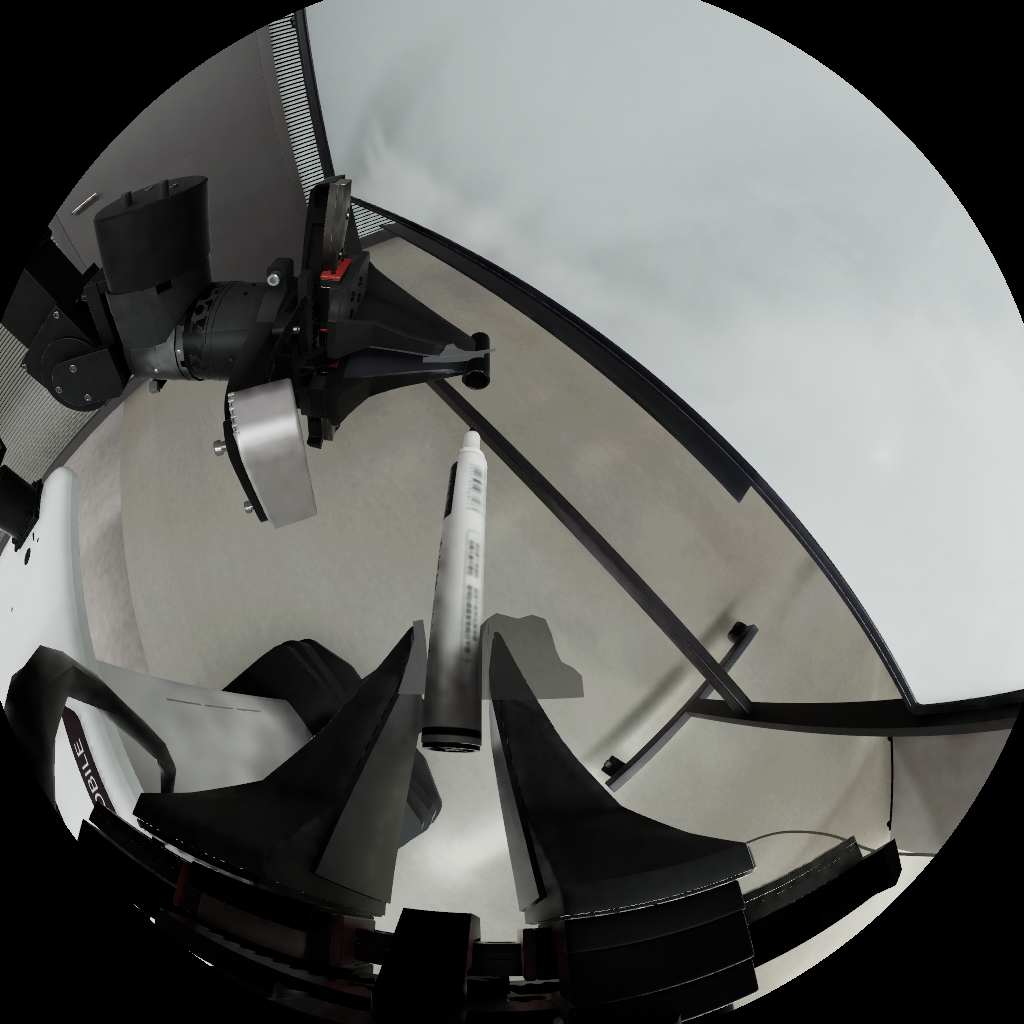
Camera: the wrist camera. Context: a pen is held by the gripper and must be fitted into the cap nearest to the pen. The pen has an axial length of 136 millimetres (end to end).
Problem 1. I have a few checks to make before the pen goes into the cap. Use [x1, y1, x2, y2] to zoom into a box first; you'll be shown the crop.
[390, 340, 570, 520]
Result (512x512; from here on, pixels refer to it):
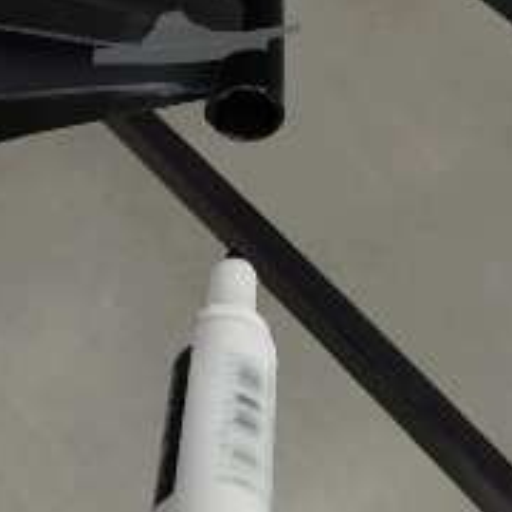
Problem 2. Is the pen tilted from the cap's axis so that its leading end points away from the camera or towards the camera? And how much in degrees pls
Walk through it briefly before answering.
If it were straight, the pen would be seen about 50° from end-on
It's seen about 35° from end-on
Its rear end leans 50 - 35 = 15° towards the camera, so its leading end points away from the camera
=> away, 15°
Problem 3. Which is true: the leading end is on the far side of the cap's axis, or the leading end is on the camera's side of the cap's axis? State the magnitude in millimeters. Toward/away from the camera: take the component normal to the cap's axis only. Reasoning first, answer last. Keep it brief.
Leading end at (236, 248), cap at (245, 115)
Gap along the axis ≈ 31.1 mm
Pushed straight in, it lands at (245, 121)
Its miss has a component of 6.4 px away from the camera
Scale that way ≈ 3.94 px/mm
Offset = 6.4 / 3.94 = 1.6 mm
=> far side, 1.6 mm
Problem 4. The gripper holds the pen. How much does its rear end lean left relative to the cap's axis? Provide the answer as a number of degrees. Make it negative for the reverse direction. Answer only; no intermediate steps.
1
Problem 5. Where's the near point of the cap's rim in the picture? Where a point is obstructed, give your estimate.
(247, 91)
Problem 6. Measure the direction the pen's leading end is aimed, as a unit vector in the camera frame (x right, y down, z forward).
[-0.02, -0.74, 0.67]
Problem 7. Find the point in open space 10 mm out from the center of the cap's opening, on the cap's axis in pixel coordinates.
(242, 152)
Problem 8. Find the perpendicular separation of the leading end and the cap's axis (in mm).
1.6 mm
